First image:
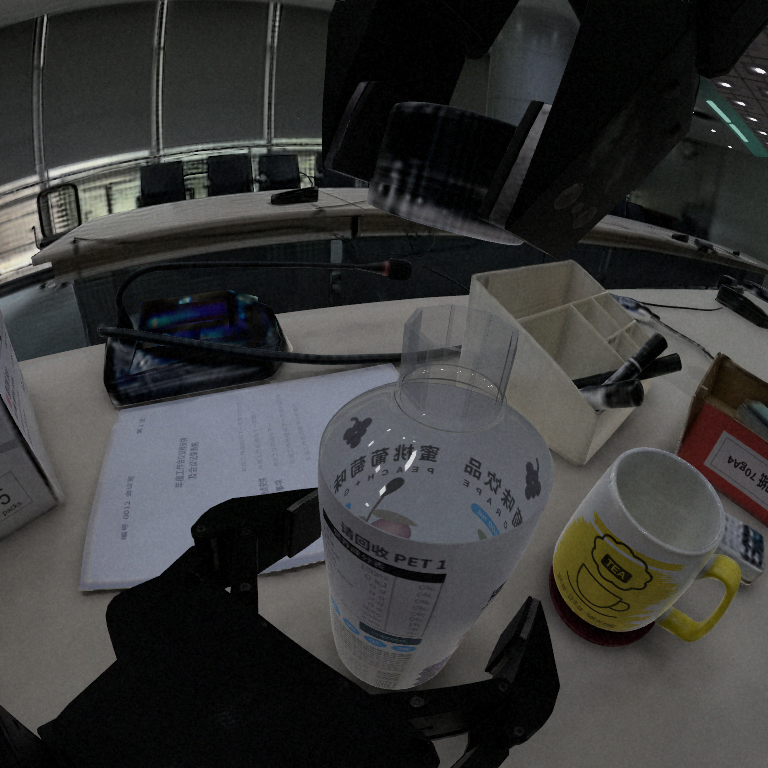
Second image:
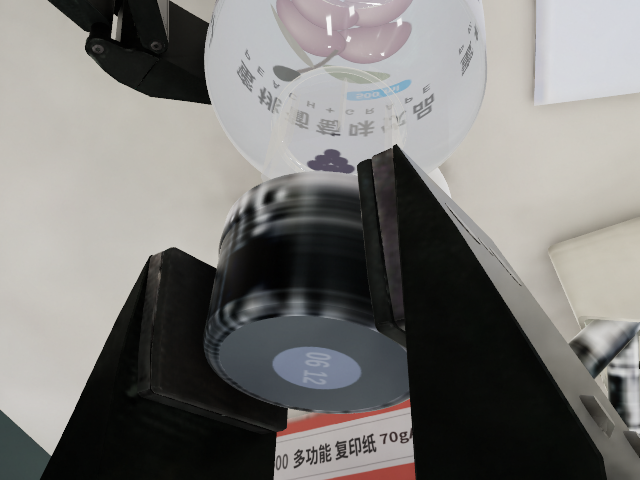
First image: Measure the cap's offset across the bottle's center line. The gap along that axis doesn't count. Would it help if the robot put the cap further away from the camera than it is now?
Yes
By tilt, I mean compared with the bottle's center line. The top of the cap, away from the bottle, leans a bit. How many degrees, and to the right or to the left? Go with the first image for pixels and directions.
8° to the right
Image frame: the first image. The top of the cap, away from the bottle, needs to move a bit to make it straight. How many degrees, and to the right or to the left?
8° to the left
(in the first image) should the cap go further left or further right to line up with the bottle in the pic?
further right
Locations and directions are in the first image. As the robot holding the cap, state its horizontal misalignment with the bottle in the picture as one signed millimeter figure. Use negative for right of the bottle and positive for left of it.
+6.8 mm
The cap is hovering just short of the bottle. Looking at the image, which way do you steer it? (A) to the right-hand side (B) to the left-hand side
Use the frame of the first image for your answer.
A
